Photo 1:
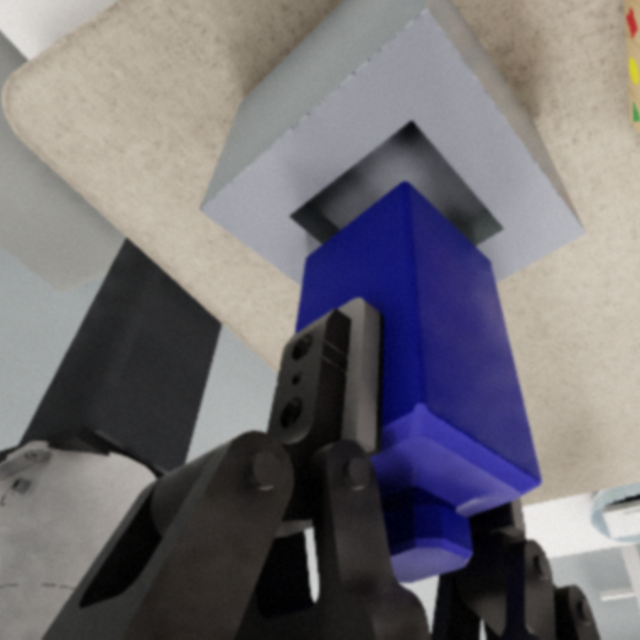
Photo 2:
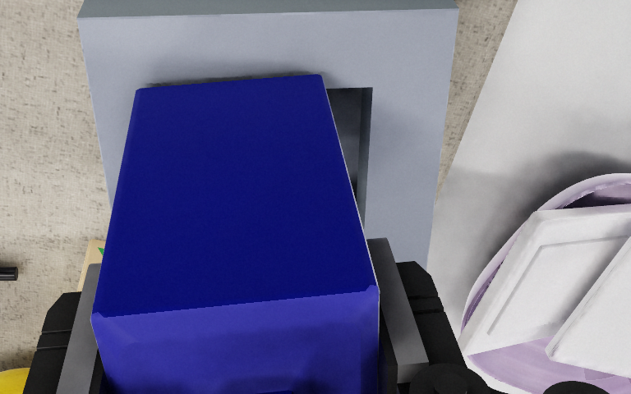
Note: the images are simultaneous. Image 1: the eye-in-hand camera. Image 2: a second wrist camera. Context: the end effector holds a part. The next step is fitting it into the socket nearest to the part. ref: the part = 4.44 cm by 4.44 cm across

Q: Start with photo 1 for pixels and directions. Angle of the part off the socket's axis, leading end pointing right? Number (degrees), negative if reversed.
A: 1
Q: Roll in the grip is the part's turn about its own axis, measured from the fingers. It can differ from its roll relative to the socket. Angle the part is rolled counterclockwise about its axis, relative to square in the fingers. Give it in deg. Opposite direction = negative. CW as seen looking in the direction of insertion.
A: 1
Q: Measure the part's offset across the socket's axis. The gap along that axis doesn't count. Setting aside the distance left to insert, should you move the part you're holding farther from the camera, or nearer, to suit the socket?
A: Nearer
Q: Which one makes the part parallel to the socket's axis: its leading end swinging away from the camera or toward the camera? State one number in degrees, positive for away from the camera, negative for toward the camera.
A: 0
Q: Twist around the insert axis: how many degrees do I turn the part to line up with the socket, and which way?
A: 3°, clockwise
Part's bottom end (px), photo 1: (398, 259)
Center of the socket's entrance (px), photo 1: (398, 222)
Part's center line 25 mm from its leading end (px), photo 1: (401, 314)
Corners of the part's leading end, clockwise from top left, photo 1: (303, 257), (405, 176), (492, 262), (393, 323)
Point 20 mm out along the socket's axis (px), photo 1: (400, 263)
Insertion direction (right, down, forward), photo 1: [-0.02, -0.71, 0.70]
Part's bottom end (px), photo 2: (238, 159)
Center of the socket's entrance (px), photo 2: (275, 174)
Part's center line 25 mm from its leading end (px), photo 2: (240, 217)
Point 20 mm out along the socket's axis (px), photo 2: (280, 218)
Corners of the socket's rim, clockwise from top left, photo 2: (171, 92), (373, 86), (364, 243), (188, 252)
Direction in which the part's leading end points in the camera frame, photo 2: [-0.11, -0.56, 0.82]
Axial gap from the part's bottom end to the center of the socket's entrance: 4.1 mm
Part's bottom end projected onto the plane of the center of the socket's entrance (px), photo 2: (238, 150)
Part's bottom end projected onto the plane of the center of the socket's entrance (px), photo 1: (398, 251)
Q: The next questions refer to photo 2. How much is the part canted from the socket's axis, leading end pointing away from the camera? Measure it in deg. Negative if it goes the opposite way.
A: 0
